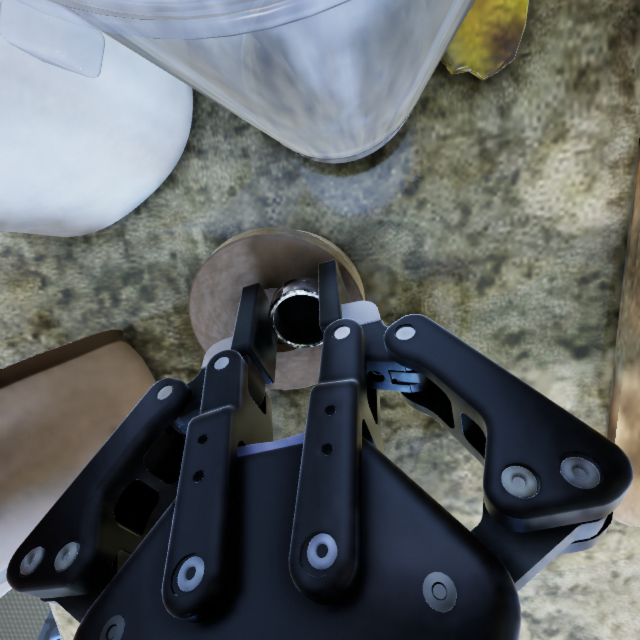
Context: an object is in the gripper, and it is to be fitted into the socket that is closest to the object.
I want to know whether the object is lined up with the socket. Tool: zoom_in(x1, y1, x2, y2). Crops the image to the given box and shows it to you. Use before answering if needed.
zoom_in(130, 230, 360, 460)
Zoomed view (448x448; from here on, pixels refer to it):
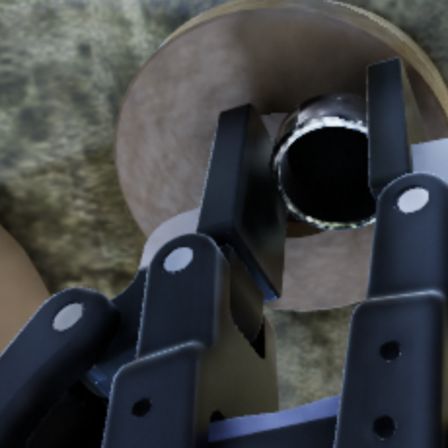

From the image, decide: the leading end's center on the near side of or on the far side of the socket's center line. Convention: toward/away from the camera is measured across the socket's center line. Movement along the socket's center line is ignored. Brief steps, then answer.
Leading end at x=338, y=149, socket at x=285, y=178
Gap along the axis ≈ 2.7 mm
Pushed straight in, it lands at x=340, y=144
Its miss has a component of 46.8 px to the near side
Scale that way ≈ 3.81 px/mm
Offset = 46.8 / 3.81 = 12.3 mm
So: near side
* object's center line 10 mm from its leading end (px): x=336, y=173
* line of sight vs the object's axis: 30 degrees
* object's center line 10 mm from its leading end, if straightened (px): x=334, y=172
